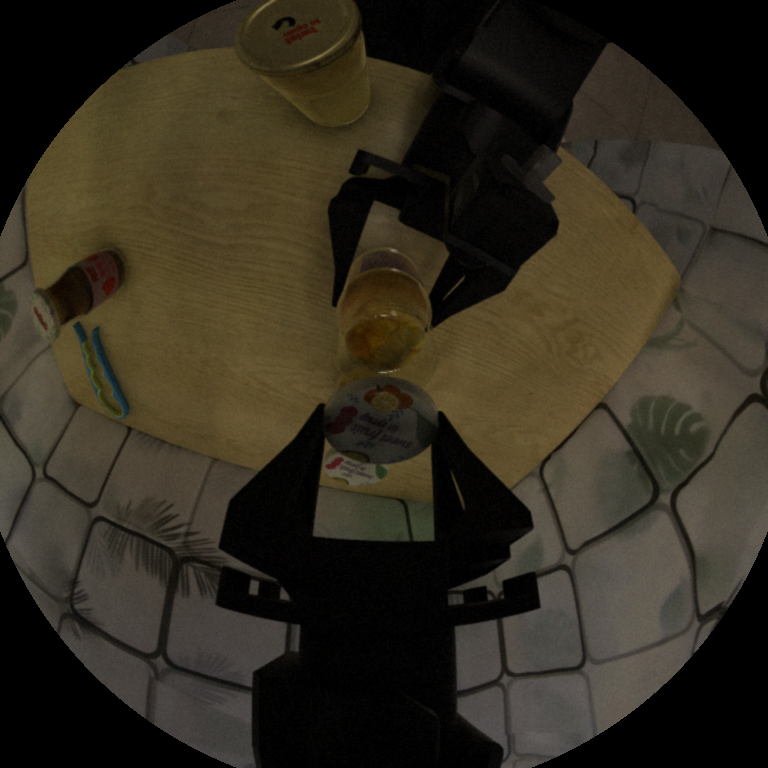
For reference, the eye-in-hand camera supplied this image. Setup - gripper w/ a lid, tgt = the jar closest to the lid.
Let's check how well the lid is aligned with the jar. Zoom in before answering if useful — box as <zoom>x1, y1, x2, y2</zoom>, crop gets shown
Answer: <zoom>260, 240, 510, 490</zoom>
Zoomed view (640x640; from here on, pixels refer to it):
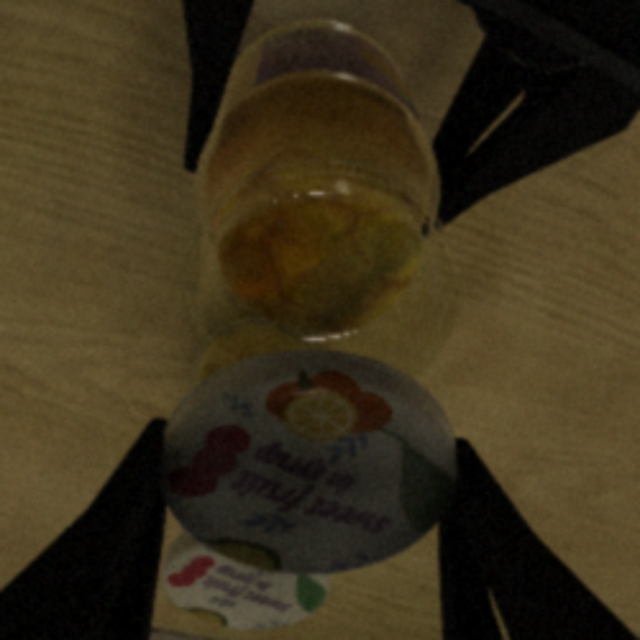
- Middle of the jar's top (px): (321, 313)
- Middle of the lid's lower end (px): (308, 462)
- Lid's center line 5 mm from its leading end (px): (308, 481)
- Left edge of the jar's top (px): (182, 316)
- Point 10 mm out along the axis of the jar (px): (322, 344)
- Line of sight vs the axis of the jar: 35 degrees
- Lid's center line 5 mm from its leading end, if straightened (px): (308, 481)
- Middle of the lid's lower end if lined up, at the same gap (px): (323, 358)
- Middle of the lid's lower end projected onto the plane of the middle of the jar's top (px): (308, 415)

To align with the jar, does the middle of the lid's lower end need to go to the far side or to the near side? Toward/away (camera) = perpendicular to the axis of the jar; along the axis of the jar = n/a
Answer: Near side

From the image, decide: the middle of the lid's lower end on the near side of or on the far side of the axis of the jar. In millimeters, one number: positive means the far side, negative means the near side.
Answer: 26.9

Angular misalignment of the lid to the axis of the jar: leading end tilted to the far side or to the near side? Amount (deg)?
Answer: Near side, 1 degree
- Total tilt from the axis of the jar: 1 degree
